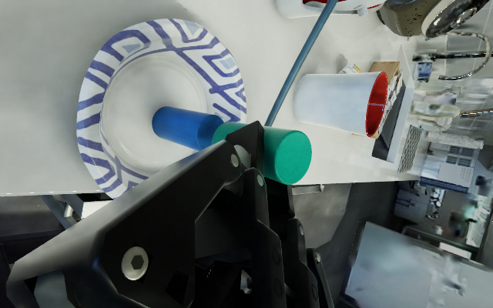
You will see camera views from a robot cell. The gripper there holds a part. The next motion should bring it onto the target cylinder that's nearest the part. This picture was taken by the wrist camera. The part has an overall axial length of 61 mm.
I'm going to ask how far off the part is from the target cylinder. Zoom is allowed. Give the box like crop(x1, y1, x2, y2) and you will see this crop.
crop(140, 60, 320, 240)
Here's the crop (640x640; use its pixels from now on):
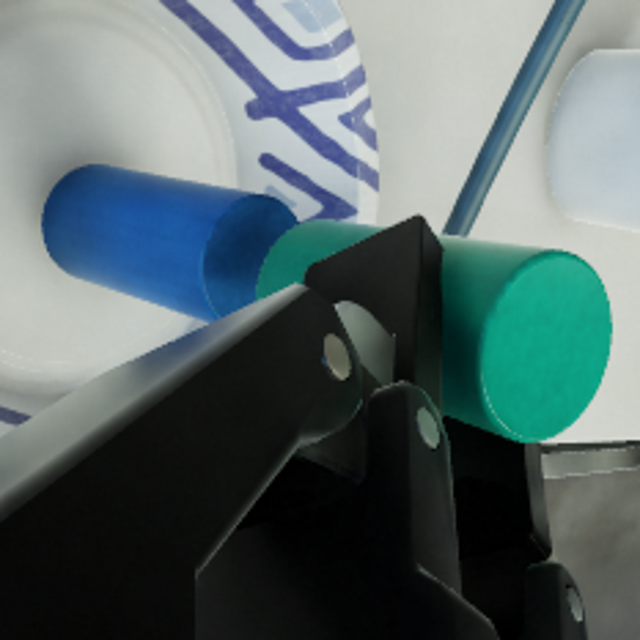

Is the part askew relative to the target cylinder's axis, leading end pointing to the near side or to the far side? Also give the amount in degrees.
Far side, 13 deg

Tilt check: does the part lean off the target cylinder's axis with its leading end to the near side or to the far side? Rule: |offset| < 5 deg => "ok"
Far side

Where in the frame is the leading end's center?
(317, 291)

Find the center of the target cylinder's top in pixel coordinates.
(258, 265)

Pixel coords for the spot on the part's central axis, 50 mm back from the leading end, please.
(498, 335)

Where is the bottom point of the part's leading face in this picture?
(299, 361)

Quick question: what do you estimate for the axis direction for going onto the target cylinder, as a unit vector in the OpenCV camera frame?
[-0.76, -0.22, 0.61]

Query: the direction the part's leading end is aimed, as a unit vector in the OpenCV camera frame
[-0.61, -0.17, 0.78]

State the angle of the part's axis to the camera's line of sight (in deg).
35 deg

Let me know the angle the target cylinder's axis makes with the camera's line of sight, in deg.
44 deg

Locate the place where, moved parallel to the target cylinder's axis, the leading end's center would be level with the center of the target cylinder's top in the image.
(256, 275)
